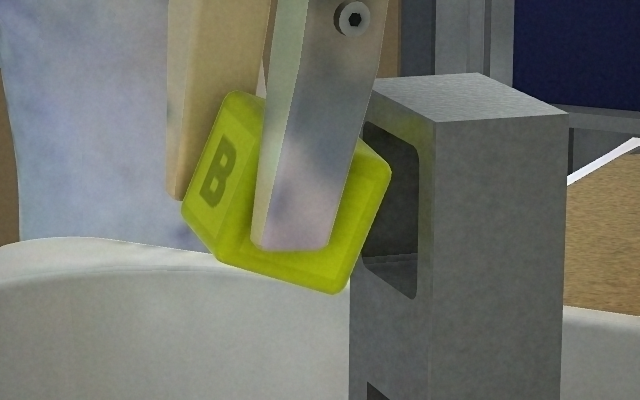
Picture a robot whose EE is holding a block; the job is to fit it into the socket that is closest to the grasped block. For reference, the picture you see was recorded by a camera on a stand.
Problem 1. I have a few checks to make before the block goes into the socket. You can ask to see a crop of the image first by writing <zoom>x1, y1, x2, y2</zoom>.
<zoom>220, 50, 520, 350</zoom>
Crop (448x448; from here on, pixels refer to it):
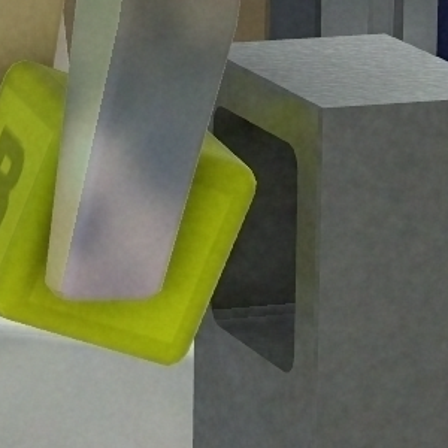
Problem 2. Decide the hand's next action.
Swing the block's tail end 19.5° down in the image and 7.0° farther from the camera, pivoting on its leading end. Twist it 6.2° counterclockwise, as seen from its tail end. Then slide it straight in.
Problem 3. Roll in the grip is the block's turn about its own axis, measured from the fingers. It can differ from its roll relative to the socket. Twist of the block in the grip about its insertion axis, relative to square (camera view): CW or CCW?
CW
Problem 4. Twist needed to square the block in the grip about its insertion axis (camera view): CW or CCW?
CCW
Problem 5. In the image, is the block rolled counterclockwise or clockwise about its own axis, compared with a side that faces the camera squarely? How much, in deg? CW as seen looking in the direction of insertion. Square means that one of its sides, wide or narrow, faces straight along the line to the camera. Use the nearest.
Clockwise, 12.6°
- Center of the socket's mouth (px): (252, 237)
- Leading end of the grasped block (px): (190, 241)
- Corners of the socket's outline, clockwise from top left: (213, 101), (298, 148), (293, 378), (210, 320)
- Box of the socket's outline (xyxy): [210, 101, 298, 378]
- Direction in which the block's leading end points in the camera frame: [0.87, 0.27, 0.42]
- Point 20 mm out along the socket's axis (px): (134, 246)
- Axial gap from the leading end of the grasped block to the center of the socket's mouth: 10.6 mm
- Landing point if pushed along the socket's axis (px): (252, 236)
